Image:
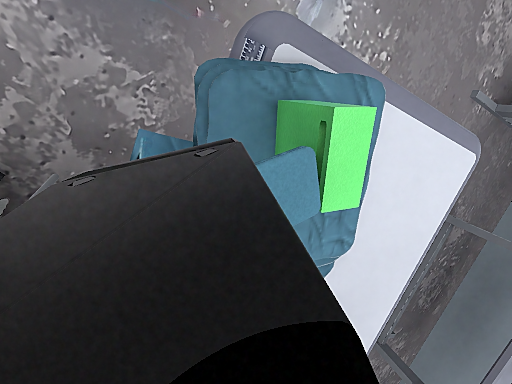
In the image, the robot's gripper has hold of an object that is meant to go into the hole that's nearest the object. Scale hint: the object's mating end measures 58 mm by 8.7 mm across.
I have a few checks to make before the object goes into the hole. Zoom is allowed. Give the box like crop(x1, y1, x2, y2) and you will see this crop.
crop(220, 50, 420, 250)
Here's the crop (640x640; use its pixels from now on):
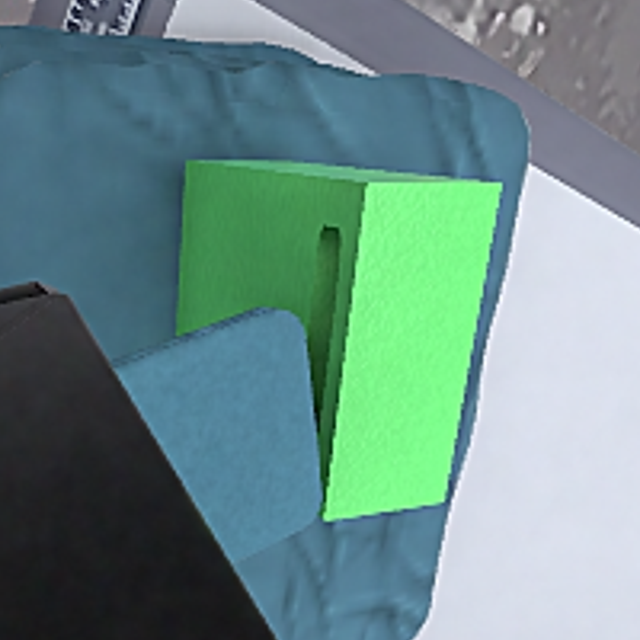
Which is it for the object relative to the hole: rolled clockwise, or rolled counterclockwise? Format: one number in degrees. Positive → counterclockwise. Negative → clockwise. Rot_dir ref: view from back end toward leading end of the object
+3
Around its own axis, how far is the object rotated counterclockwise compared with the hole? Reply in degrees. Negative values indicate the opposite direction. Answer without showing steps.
+3
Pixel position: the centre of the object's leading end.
[304, 413]
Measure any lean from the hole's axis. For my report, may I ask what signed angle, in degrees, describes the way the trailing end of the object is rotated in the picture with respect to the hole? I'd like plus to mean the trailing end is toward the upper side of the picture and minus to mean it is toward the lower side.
-14°
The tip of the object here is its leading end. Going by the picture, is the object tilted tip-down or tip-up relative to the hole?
tip-up
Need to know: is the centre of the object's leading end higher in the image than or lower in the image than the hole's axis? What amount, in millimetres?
Lower, 16.1 mm
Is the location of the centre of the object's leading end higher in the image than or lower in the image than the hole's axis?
Lower
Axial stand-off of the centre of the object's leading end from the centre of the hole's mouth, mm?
8.9 mm
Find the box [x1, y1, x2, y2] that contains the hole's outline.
[296, 225, 340, 459]
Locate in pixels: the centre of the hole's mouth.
[317, 347]
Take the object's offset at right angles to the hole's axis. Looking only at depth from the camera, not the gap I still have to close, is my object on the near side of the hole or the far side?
It's on the near side.
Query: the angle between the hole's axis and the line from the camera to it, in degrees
56°
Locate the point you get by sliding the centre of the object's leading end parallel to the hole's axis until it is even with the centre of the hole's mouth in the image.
[335, 410]
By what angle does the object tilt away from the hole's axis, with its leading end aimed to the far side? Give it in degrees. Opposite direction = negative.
+4
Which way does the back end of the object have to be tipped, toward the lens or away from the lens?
Away from the lens
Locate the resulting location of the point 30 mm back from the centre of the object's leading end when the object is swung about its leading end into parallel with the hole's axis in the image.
[194, 425]
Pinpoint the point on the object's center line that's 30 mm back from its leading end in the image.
[204, 457]
